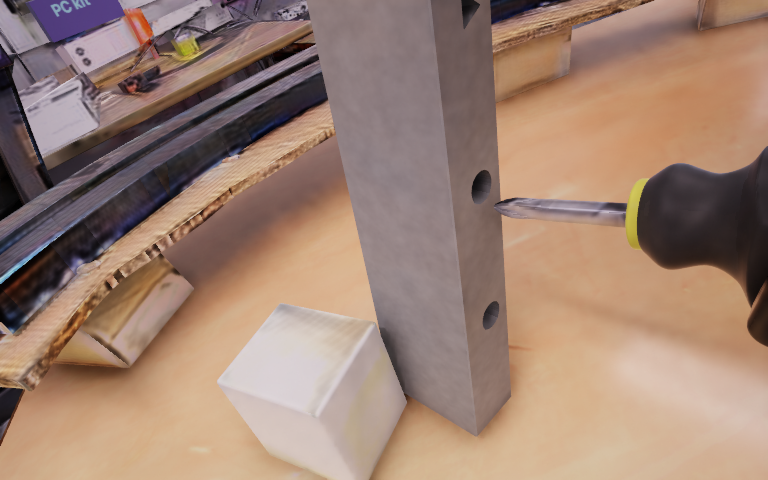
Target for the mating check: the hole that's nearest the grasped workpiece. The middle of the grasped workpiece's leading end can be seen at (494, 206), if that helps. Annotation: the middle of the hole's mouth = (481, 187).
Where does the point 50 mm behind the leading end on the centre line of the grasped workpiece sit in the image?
(699, 221)
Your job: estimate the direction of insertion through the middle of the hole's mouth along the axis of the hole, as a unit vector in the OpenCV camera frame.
[-0.71, -0.25, 0.66]
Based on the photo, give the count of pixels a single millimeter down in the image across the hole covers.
3.6
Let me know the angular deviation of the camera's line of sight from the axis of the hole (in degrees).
58°
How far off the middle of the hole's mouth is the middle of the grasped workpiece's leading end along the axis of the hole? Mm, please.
4.9 mm
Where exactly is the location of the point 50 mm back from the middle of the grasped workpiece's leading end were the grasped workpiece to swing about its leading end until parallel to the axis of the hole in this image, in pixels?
(692, 254)
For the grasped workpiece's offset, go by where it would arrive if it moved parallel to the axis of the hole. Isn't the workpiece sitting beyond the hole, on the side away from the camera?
Yes
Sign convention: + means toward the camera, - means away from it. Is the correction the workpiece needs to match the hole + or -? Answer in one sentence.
The correction is +.
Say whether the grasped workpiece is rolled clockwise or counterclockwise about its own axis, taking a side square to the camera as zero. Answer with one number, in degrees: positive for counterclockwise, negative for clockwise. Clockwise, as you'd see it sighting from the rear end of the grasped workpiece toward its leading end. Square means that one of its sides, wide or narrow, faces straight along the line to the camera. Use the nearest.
28
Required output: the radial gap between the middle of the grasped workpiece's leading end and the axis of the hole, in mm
4.5 mm
